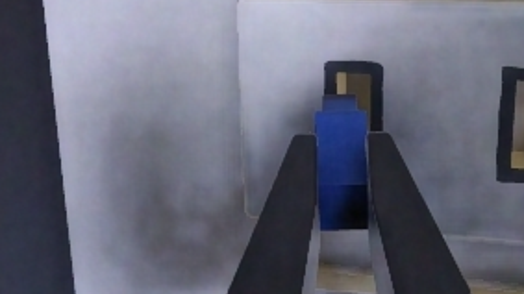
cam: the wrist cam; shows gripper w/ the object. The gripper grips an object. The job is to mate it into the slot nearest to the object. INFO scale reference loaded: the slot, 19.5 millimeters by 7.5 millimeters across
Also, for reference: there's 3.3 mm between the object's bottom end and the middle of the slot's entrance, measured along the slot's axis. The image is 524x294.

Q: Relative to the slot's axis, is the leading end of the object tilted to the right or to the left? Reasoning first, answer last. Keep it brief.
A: Leading end at (340, 133)
20 mm back along its center line: (343, 189)
If it were straight, that would be at (318, 167)
The difference has a component of 24.2 px to the right
At about 5.43 px/mm, that's 24.2 / 5.43 = 4.5 mm
Its tail end leans asin(4.5 / 20) = 13° that way, so its leading end points to the left
=> Left
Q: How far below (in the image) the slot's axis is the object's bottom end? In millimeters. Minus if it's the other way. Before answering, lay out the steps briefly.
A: Leading end at (340, 133), slot at (353, 118)
Gap along the axis ≈ 3.3 mm
Pushed straight in, it lands at (343, 129)
Its miss has a component of 11.2 px toward the bottom of the picture
Scale that way ≈ 4.58 px/mm
Offset = 11.2 / 4.58 = 2.4 mm
=> 2.4
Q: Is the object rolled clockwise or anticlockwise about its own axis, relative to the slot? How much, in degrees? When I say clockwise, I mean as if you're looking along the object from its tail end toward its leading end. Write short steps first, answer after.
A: Across its leading end, its midline runs from (324, 134) to (356, 133)
Matched to the slot, that would run from (324, 134) to (356, 133)
So it's rolled about 0°
=> 0°
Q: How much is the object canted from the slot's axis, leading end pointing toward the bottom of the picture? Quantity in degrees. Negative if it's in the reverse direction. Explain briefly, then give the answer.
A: Leading end at (340, 133)
20 mm back along its center line: (343, 189)
If it were straight, that would be at (318, 167)
The difference has a component of 22.3 px toward the bottom of the picture
At about 5.17 px/mm, that's 22.3 / 5.17 = 4.3 mm
Its tail end leans asin(4.3 / 20) = 12° that way, so its leading end points toward the top of the picture
=> -12
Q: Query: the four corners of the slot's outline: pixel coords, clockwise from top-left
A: (335, 72), (371, 73), (370, 163), (335, 161)
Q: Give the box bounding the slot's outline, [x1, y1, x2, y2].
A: [335, 72, 371, 163]
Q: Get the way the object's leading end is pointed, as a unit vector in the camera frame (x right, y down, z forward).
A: [0.01, -0.48, 0.88]
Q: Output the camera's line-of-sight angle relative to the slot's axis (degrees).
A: 20°
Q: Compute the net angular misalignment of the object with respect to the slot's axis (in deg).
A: 18°
